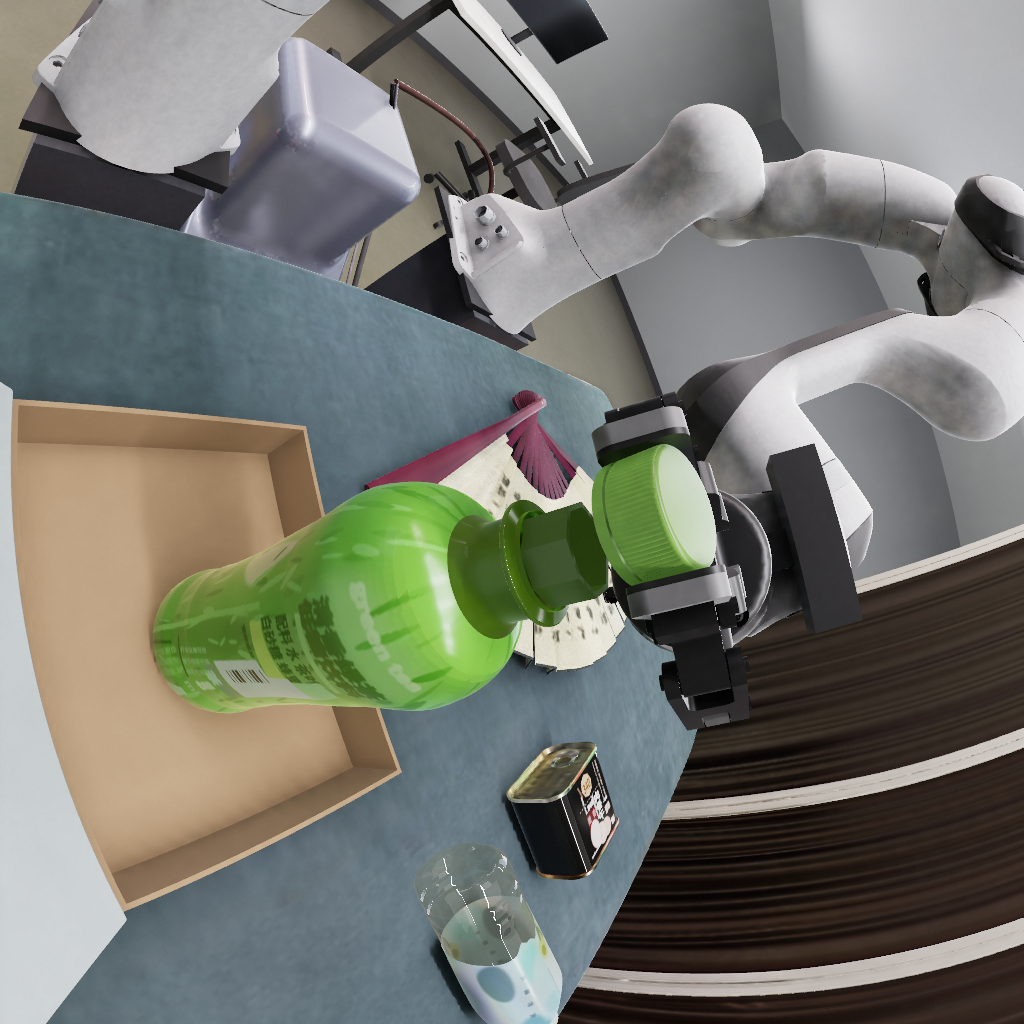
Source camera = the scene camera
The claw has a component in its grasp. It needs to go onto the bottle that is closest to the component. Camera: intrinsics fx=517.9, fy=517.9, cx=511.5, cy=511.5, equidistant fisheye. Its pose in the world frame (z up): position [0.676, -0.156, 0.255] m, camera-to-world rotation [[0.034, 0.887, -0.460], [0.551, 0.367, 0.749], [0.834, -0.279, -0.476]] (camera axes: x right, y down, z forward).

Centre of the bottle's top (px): [589, 548]
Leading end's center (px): [630, 526]
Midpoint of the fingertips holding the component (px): [660, 513]
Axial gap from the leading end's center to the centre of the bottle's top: 12.2 mm
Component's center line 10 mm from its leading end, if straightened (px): [670, 514]
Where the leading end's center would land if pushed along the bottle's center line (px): [583, 539]
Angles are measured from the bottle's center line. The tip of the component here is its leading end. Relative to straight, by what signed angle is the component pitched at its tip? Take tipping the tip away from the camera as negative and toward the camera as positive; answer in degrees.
-12°
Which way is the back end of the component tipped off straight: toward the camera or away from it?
The back end is tipped toward the camera.
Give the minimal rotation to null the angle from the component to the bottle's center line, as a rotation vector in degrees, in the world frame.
[-12, -3, 0]
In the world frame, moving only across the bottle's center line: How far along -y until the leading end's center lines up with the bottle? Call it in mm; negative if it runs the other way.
-2.8
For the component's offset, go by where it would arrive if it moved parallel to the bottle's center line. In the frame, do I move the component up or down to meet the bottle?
down
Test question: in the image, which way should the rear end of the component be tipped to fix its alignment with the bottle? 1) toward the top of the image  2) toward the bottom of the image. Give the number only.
2
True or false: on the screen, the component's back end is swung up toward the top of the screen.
True
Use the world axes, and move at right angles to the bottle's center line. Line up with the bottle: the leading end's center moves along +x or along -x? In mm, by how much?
1.4 mm +x
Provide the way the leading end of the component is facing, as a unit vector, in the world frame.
[-0.05, 0.21, -0.98]
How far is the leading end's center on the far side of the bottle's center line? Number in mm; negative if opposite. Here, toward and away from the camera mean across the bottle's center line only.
-2.0
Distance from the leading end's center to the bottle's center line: 3.1 mm
